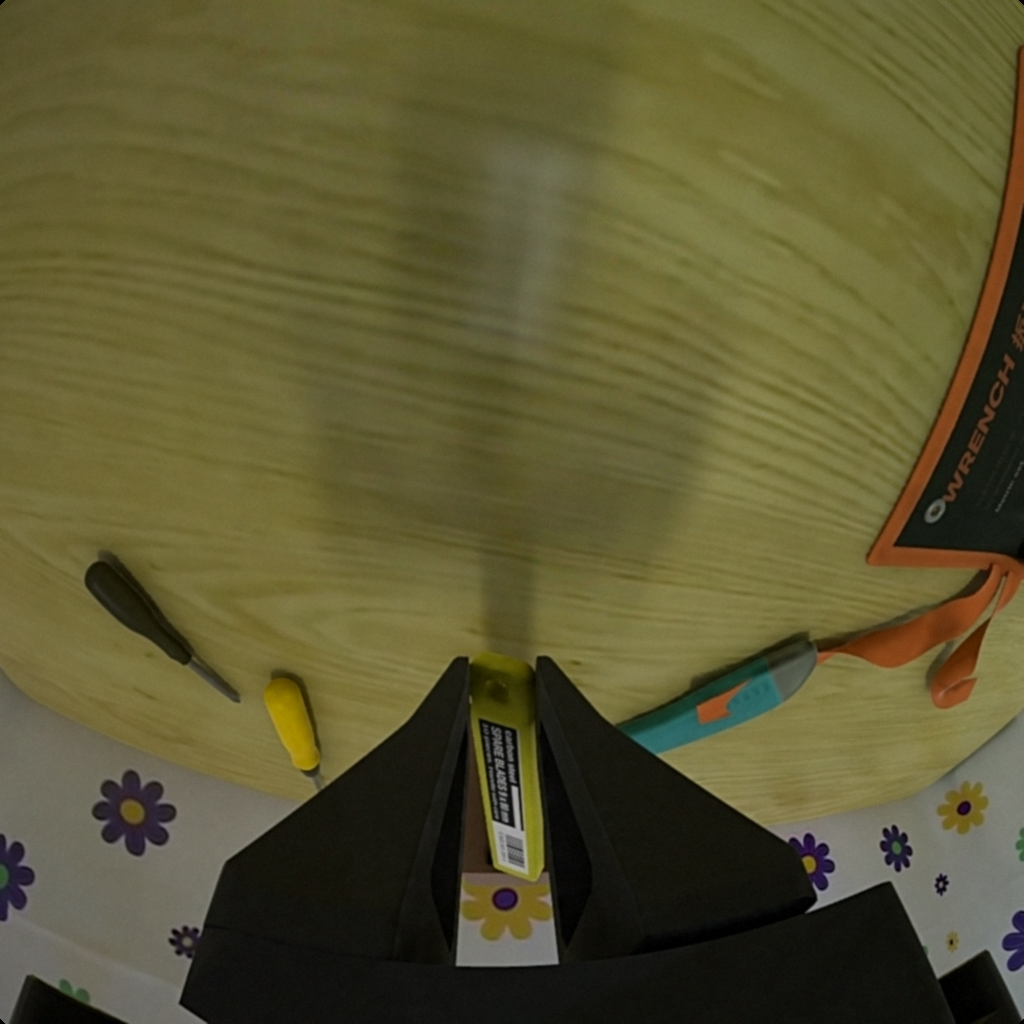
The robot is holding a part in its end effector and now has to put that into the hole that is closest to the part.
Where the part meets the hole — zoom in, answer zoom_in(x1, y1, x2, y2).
zoom_in(450, 770, 620, 940)
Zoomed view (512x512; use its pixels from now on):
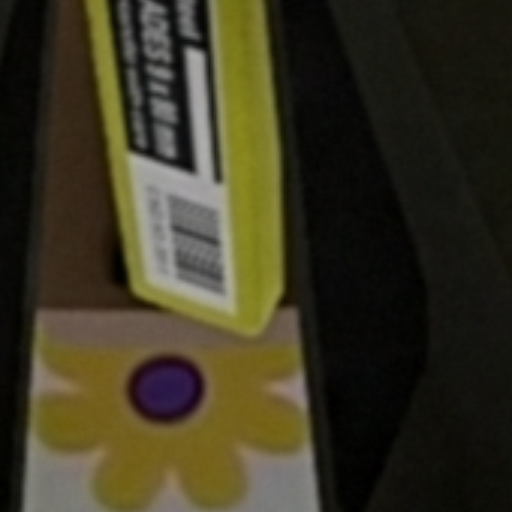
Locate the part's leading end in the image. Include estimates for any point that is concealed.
(207, 293)
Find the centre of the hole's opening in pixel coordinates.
(175, 251)
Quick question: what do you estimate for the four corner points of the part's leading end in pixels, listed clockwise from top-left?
(158, 246), (285, 290), (259, 342), (129, 295)
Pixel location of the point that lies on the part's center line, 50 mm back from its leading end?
(187, 77)
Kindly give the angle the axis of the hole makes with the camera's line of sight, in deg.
15°
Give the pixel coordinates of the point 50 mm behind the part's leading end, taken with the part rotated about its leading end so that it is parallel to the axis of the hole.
(196, 181)
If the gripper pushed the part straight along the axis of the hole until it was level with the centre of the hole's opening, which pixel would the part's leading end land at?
(208, 300)
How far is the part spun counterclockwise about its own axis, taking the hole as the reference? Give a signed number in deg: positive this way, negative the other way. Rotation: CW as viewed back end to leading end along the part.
-25
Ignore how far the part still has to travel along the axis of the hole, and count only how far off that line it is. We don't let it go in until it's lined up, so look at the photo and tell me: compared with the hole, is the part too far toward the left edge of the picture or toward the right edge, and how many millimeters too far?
Toward the right edge, 4.0 mm
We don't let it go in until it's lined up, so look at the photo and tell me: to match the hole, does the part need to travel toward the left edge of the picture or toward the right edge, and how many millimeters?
Toward the left edge, 4.0 mm
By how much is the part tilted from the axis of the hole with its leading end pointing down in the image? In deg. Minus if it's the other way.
13
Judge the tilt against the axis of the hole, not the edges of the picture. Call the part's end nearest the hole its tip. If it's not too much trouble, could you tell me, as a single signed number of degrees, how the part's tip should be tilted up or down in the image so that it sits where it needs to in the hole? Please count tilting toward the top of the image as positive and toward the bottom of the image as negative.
+13°
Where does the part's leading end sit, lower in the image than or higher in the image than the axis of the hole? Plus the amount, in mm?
lower, 6.7 mm
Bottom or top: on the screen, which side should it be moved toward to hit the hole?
top
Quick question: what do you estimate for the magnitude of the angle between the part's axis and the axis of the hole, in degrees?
13°
